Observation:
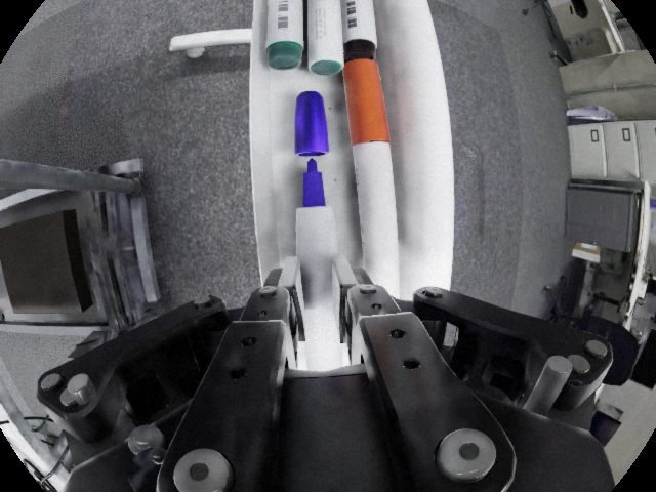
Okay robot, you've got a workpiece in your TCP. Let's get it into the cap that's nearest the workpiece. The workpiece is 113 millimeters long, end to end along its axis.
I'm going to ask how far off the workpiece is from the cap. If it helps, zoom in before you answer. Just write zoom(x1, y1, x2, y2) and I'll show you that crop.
zoom(260, 130, 370, 240)
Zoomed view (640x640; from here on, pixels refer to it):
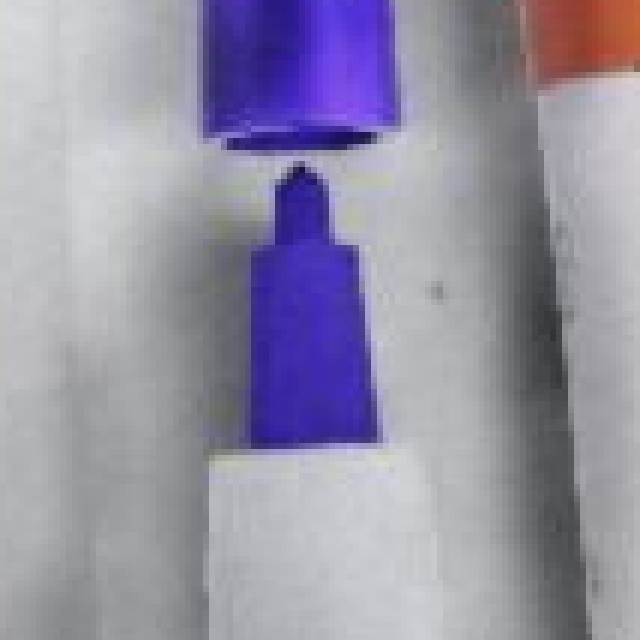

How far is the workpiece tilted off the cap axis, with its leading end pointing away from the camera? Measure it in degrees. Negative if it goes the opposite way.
6

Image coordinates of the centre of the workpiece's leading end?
(299, 161)

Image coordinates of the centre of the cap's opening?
(300, 140)

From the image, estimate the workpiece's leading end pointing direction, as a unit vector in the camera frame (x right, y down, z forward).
[-0.06, -0.99, -0.10]

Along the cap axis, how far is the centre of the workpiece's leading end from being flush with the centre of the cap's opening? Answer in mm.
1.6 mm

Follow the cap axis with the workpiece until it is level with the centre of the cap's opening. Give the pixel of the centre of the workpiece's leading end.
(298, 141)

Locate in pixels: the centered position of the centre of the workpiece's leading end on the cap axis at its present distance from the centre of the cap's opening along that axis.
(301, 160)
